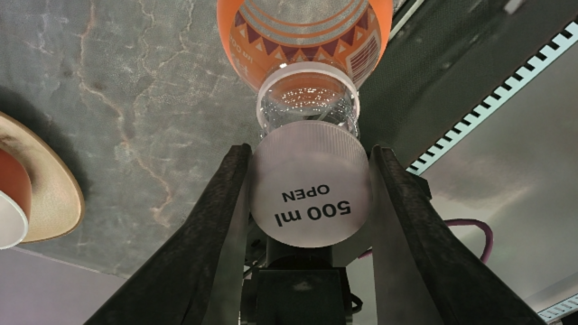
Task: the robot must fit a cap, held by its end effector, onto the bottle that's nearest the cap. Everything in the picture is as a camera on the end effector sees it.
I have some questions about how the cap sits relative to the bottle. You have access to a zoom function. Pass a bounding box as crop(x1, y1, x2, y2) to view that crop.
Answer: crop(240, 50, 410, 220)
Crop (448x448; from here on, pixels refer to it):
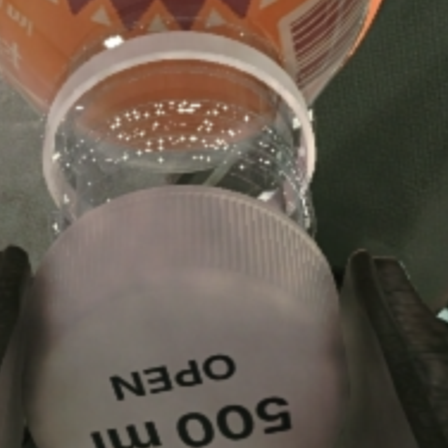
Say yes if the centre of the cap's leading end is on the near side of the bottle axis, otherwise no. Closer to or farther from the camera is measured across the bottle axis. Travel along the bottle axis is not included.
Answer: No
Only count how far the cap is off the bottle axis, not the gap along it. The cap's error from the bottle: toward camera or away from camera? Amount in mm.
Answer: Away from camera, 1.6 mm.
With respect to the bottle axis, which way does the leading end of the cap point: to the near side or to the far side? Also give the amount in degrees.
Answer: 11° to the far side
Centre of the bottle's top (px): (179, 247)
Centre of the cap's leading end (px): (182, 317)
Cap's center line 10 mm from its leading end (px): (184, 382)
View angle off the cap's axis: 36°
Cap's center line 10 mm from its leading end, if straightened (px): (185, 396)
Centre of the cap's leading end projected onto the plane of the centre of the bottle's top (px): (180, 259)
